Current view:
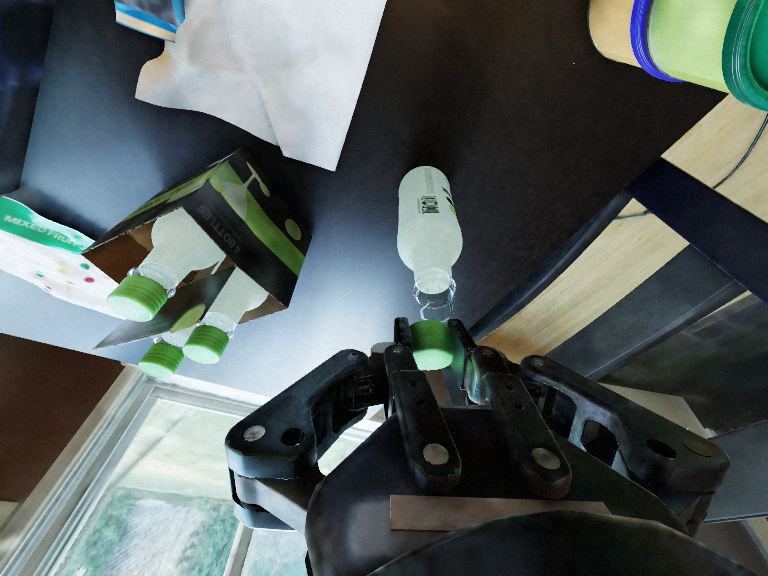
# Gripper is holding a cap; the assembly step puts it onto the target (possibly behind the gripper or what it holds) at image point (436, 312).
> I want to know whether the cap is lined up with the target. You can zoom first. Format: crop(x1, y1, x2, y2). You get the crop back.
crop(390, 280, 490, 380)
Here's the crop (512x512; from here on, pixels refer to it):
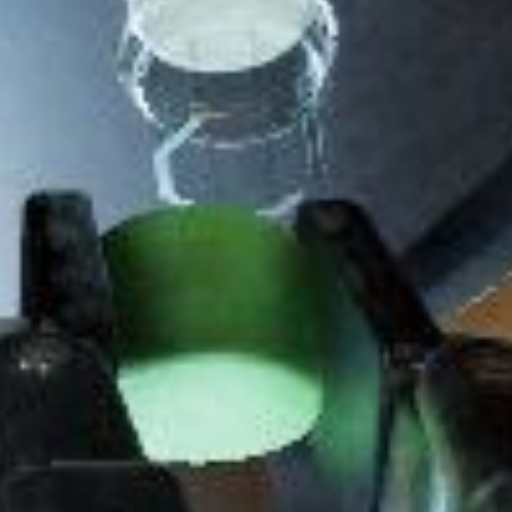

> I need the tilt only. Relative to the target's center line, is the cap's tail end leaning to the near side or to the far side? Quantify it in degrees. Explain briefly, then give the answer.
Leading end at x=192, y=265
10 mm back along its center line: x=199, y=347
If it were straight, that would be at x=198, y=341
The difference has a component of 6.1 px to the far side
At about 5.53 px/mm, that's 6.1 / 5.53 = 1.1 mm
Its tail end leans asin(1.1 / 10) = 6° that way, so its leading end points to the near side
So: Far side, 6 degrees

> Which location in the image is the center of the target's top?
x=239, y=166

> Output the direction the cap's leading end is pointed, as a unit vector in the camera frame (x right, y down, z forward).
[0.02, -0.77, 0.64]

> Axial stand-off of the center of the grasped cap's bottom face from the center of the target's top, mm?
13.9 mm

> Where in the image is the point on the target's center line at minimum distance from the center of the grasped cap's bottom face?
x=250, y=262

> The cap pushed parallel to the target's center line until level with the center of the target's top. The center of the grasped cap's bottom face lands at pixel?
x=185, y=170
